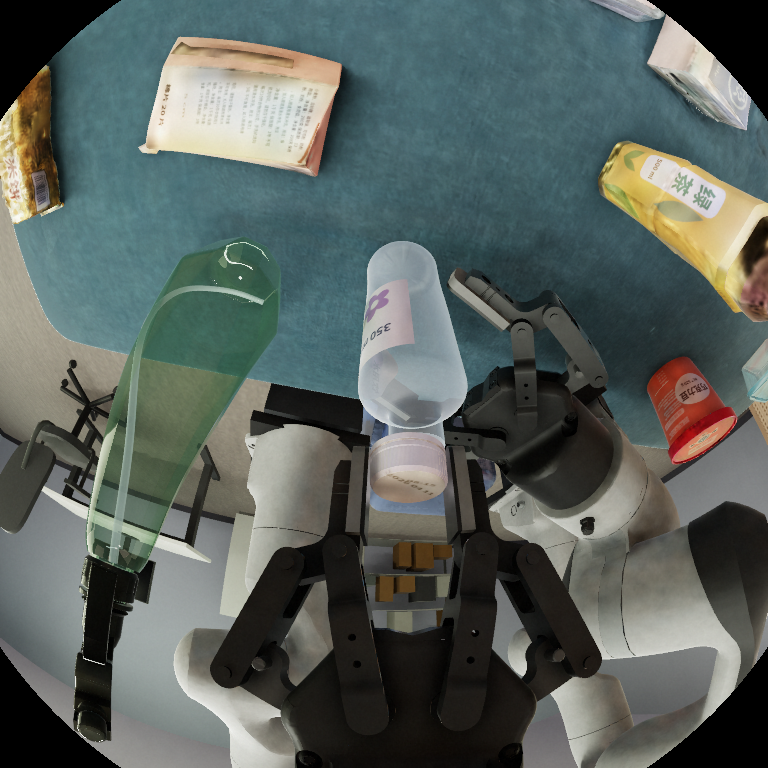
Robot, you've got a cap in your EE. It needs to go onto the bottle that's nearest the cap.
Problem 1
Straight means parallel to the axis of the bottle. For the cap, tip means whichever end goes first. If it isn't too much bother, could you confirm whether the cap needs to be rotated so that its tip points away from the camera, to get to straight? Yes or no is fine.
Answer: No
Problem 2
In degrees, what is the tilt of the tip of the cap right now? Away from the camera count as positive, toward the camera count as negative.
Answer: +4°
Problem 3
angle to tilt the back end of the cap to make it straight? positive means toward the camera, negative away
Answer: -4°
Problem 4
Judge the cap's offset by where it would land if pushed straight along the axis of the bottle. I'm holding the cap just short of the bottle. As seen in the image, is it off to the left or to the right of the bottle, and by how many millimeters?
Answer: To the left, 4.3 mm
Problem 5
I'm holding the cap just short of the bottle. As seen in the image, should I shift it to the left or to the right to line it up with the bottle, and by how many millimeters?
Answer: To the right, 4.3 mm
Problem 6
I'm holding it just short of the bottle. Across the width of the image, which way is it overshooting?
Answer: To the left.
